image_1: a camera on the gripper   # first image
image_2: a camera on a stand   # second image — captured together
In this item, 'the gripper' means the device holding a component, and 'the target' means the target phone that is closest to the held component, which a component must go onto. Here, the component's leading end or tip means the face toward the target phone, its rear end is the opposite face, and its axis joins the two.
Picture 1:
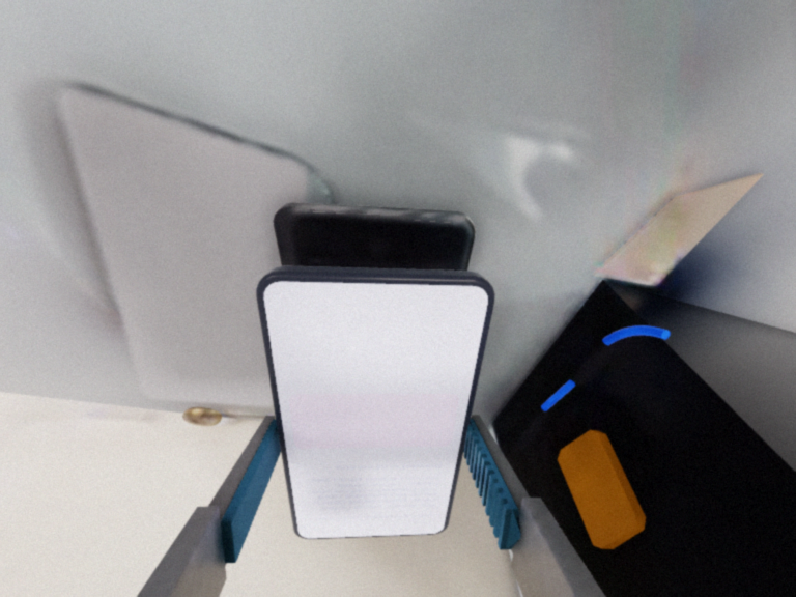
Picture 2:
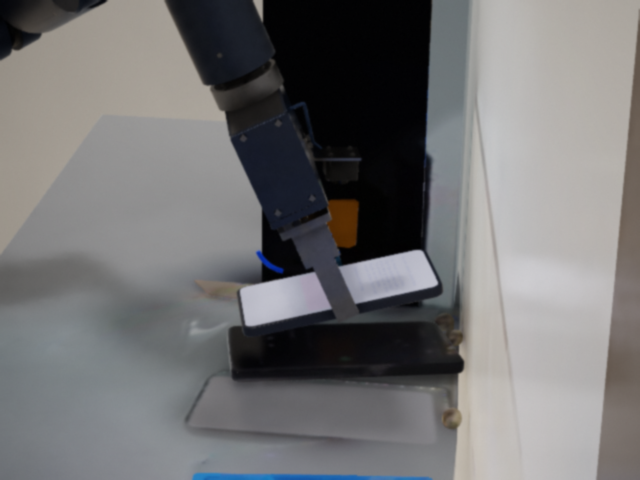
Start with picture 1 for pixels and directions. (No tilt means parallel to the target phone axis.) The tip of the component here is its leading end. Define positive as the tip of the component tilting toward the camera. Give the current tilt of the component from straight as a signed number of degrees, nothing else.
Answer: -12
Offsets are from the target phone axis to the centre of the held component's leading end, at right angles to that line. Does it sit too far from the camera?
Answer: No.
